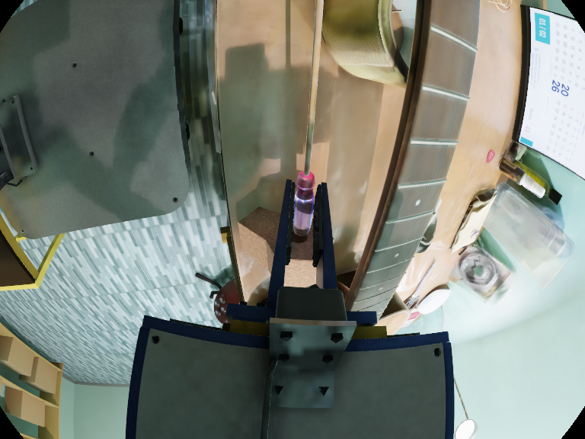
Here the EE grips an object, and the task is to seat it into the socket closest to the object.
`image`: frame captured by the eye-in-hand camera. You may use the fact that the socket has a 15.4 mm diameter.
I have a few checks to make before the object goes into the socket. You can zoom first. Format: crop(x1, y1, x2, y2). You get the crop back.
crop(230, 160, 340, 270)
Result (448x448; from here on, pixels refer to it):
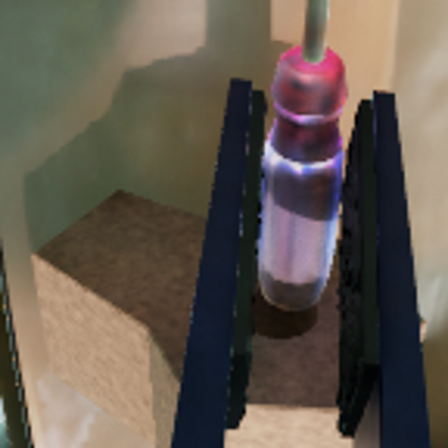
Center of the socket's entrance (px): [279, 312]
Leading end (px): [291, 291]
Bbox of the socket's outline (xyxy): [240, 286, 318, 339]
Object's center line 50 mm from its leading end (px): [309, 92]
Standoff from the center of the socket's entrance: 0.7 mm
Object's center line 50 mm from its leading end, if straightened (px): [303, 72]
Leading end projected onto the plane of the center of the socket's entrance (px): [291, 294]
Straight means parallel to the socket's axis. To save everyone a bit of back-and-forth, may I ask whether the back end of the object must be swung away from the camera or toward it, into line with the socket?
Away
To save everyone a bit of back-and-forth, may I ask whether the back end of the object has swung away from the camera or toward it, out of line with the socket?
Toward
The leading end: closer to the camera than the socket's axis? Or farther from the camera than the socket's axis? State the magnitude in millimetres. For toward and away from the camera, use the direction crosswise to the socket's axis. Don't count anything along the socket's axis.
Farther, 5.6 mm
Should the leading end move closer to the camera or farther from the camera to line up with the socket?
Closer
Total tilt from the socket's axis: 7 degrees
